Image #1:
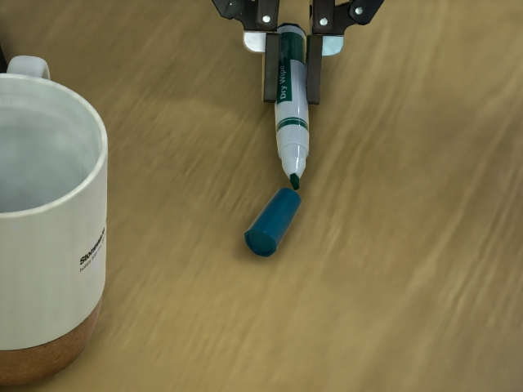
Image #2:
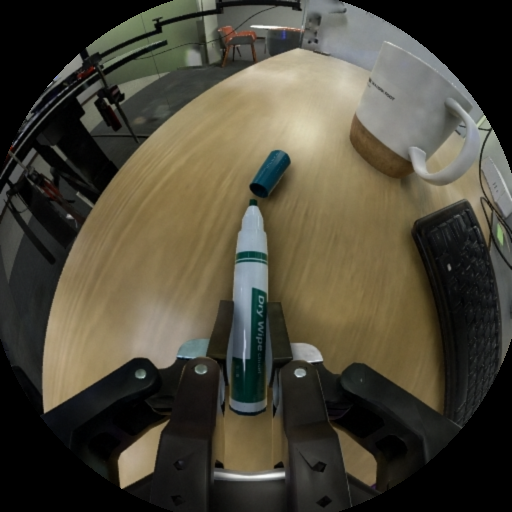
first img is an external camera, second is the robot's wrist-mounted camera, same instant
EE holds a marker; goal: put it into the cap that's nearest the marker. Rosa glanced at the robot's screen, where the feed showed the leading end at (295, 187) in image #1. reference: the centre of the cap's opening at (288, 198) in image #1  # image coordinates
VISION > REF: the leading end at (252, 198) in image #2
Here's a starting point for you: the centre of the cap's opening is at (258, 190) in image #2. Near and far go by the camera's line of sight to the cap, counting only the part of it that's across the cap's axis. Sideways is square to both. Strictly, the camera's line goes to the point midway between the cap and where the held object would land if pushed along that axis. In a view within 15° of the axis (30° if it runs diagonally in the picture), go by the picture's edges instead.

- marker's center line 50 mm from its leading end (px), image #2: (249, 279)
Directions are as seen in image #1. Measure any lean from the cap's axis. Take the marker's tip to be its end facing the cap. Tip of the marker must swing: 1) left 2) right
1
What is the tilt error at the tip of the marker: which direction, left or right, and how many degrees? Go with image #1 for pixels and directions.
Right, 24.5°
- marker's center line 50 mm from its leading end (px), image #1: (292, 121)
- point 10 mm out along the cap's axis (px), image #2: (251, 201)
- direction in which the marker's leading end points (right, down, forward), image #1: [0.01, 0.71, -0.70]
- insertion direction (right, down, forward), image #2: [0.46, -0.85, 0.28]
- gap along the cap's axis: 7.9 mm
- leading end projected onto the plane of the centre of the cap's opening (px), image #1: (289, 197)
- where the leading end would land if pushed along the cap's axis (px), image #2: (258, 190)
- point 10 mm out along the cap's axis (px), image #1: (297, 186)
